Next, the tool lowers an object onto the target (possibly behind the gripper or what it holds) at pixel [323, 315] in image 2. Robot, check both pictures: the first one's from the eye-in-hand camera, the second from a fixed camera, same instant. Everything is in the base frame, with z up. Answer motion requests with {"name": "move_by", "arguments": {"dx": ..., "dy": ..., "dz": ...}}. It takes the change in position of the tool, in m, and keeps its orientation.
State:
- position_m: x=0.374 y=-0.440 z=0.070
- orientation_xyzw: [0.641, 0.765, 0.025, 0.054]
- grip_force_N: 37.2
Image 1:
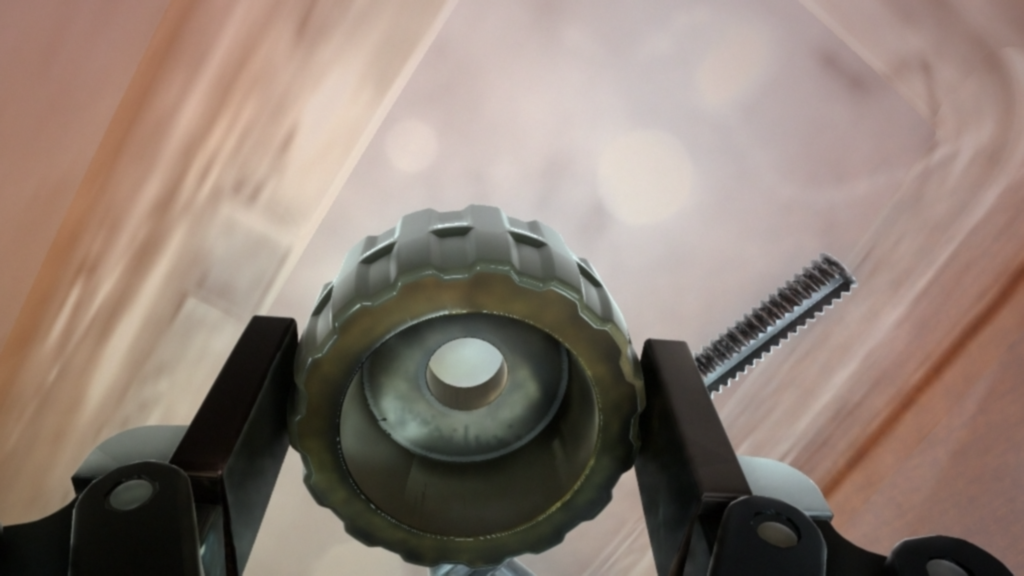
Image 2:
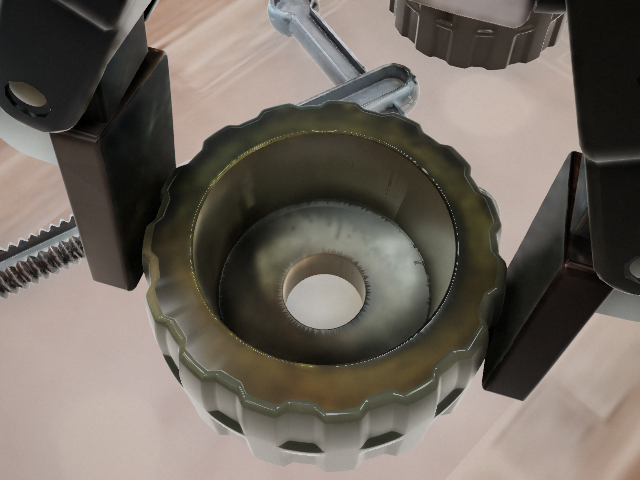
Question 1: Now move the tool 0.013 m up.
{"name": "move_by", "arguments": {"dx": 0.000, "dy": 0.000, "dz": 0.013}}
